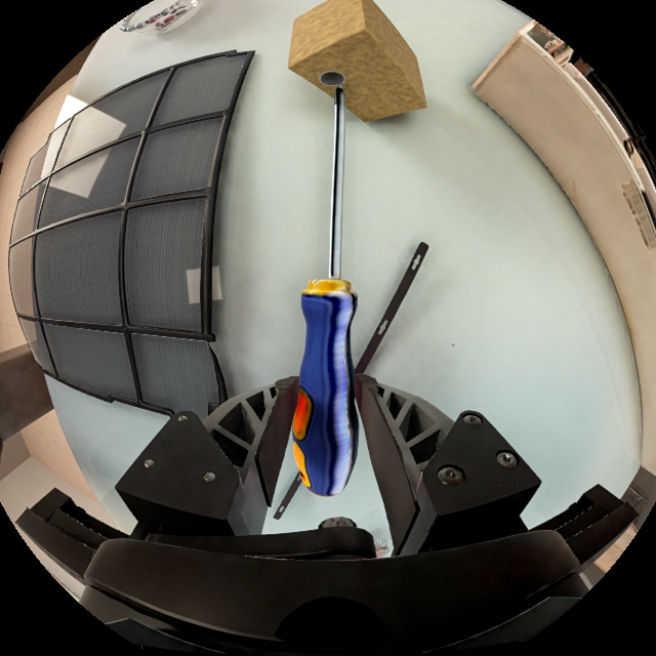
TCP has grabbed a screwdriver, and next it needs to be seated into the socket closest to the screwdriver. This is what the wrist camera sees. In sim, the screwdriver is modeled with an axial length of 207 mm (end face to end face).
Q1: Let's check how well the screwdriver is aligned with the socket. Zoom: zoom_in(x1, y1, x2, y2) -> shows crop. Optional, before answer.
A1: zoom_in(280, 50, 390, 160)
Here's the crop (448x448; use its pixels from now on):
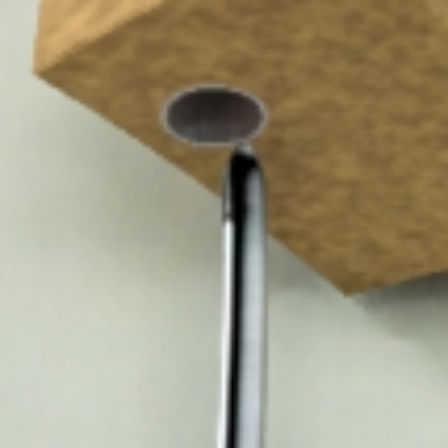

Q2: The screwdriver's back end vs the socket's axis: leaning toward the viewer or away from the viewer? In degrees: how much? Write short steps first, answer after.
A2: Leading end at (243, 146)
30 mm back along its center line: (238, 334)
If it were straight, that would be at (247, 336)
The difference has a component of 1.1 px toward the viewer
At about 4.55 px/mm, that's 1.1 / 4.55 = 0.2 mm
Its back end leans asin(0.2 / 30) = 0° that way
So: 0 degrees

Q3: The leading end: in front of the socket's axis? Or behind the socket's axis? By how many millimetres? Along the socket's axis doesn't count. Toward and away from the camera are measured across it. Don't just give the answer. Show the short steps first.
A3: Leading end at (243, 146), socket at (214, 116)
Gap along the axis ≈ 0.2 mm
Pushed straight in, it lands at (243, 145)
Its miss has a component of 29.0 px away from the viewer
Scale that way ≈ 5.17 px/mm
Offset = 29.0 / 5.17 = 5.6 mm
So: Behind, 5.6 mm

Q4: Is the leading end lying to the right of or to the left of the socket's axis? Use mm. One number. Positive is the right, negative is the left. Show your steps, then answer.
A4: Leading end at (243, 146), socket at (214, 116)
Gap along the axis ≈ 0.2 mm
Pushed straight in, it lands at (243, 145)
Its miss has a component of 29.0 px to the right
Scale that way ≈ 8.81 px/mm
Offset = 29.0 / 8.81 = 3.3 mm
So: 3.3
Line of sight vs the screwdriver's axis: 47 degrees
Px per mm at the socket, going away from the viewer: 5.3
